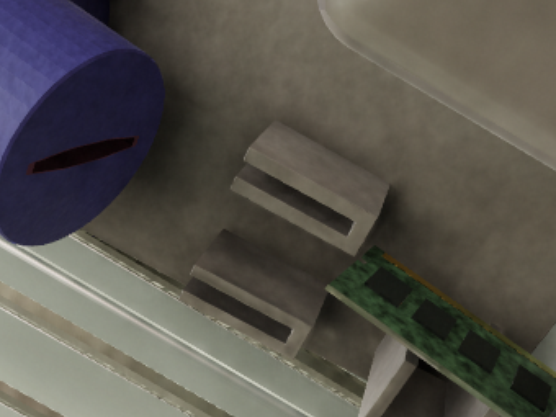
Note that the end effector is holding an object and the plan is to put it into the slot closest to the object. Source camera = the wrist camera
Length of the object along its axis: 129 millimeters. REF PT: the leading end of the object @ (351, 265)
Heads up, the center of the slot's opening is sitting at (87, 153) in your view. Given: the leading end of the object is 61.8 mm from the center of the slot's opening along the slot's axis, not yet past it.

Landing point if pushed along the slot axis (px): (154, 125)
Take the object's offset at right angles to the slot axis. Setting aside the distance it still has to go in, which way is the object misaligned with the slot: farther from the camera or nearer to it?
Farther
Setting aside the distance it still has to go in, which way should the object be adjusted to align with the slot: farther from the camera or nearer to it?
Nearer
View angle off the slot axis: 62°
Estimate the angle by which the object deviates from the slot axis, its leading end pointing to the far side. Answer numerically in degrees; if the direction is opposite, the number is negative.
0
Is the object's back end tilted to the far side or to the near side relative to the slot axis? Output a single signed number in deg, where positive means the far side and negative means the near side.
0
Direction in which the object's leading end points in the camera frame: [-0.81, -0.58, 0.11]
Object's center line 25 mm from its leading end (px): (435, 324)
